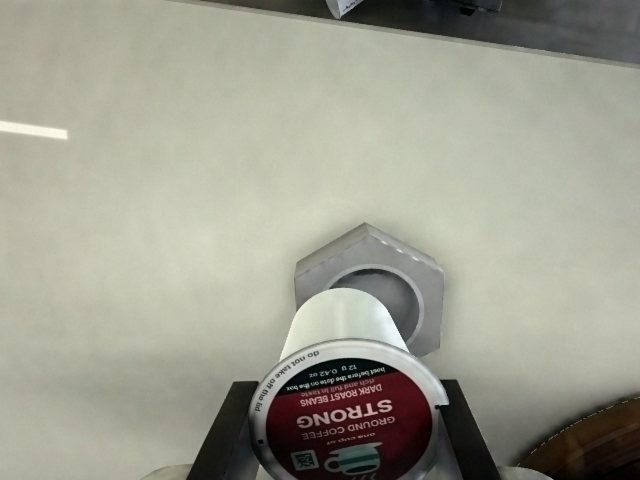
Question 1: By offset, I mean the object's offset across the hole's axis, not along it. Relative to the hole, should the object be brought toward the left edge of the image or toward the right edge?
It should be brought toward the right edge.
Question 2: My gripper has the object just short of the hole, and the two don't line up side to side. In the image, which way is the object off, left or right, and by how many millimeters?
Left, 11 mm
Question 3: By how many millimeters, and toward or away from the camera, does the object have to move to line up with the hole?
3 mm away from the camera.
